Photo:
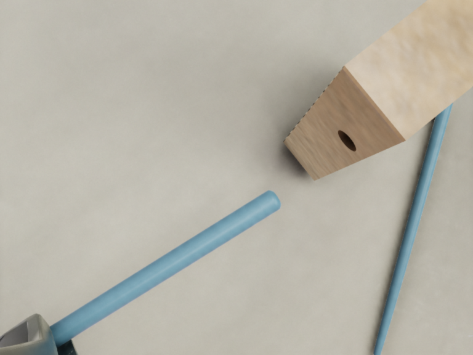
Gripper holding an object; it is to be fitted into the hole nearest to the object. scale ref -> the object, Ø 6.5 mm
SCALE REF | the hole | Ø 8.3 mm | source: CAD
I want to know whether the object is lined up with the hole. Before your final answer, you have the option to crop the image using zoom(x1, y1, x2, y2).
zoom(160, 80, 410, 330)
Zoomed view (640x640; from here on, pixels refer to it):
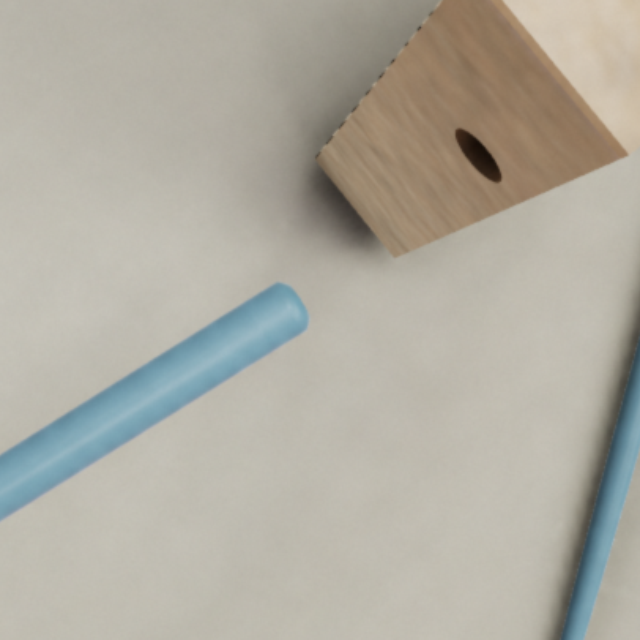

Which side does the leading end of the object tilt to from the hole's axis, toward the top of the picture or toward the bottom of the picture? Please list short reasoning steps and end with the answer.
Leading end at [298, 301]
30 mm back along its center line: [74, 441]
If it were straight, that would be at [92, 467]
The difference has a component of 31.1 px toward the top of the picture
At about 8.91 px/mm, that's 31.1 / 8.91 = 3.5 mm
Its back end leans asin(3.5 / 30) = 7° that way, so its leading end points toward the bottom of the picture
Answer: Down

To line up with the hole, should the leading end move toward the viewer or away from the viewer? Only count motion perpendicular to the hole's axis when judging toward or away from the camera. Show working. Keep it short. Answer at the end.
Leading end at [298, 301], hole at [478, 155]
Gap along the axis ≈ 29.3 mm
Pushed straight in, it lands at [493, 145]
Its miss has a component of 18.1 px toward the viewer
Scale that way ≈ 2.64 px/mm
Offset = 18.1 / 2.64 = 6.9 mm
Answer: Away
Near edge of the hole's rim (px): [486, 148]
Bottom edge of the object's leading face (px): [314, 326]
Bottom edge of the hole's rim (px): [500, 182]
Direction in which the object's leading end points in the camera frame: [0.85, -0.52, 0.09]
